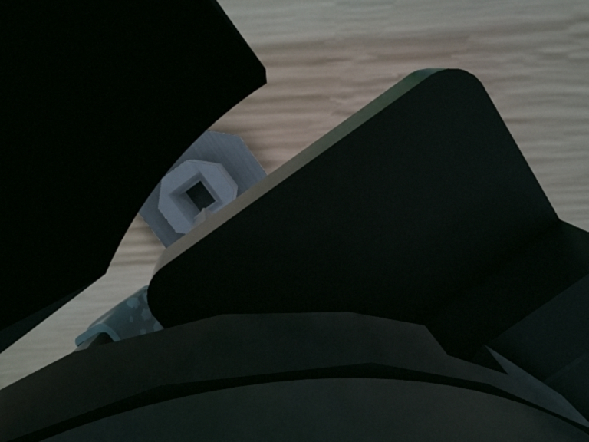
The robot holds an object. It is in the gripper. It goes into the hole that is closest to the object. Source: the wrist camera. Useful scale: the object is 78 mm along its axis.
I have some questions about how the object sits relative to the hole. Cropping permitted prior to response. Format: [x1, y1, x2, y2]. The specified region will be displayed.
[150, 150, 290, 290]
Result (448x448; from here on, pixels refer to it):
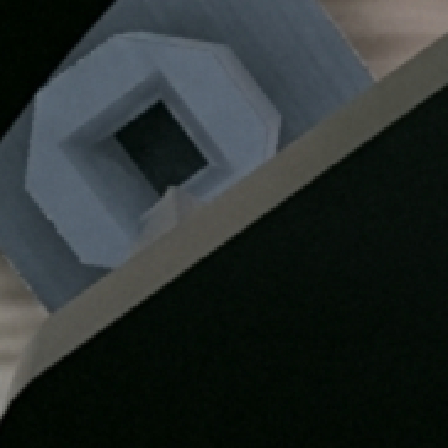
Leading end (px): [185, 231]
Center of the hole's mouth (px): [146, 157]
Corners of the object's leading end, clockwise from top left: [171, 180], [240, 217], [198, 281], [130, 245]
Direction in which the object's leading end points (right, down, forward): [-0.19, -0.35, 0.92]

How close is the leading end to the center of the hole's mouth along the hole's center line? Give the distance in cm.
Hard to tell when looking along the axis: roughly 2.00 to 4.10 cm. A look from the side would settle it.
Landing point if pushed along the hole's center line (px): [212, 200]
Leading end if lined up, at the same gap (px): [109, 182]

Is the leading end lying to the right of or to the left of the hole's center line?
Right

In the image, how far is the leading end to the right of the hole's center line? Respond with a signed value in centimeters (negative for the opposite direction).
0.67

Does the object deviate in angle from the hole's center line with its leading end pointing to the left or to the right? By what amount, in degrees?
Can't tell exactly from this view: somewhere between 38.0 degrees left and 12.0 degrees right. A closer look or another angle would help.

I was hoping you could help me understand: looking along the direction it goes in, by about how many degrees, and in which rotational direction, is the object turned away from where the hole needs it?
21.6° counterclockwise

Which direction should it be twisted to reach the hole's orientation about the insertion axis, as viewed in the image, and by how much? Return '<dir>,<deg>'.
clockwise,21.6

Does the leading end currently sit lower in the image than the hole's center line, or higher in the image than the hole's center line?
Lower

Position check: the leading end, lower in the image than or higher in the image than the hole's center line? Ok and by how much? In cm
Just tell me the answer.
Lower, 0.44 cm

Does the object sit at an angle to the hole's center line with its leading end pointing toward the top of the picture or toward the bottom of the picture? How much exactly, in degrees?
Hard to tell from this view: probably between 35.0 degrees up and 15.0 degrees down. A closer look or another angle would help.
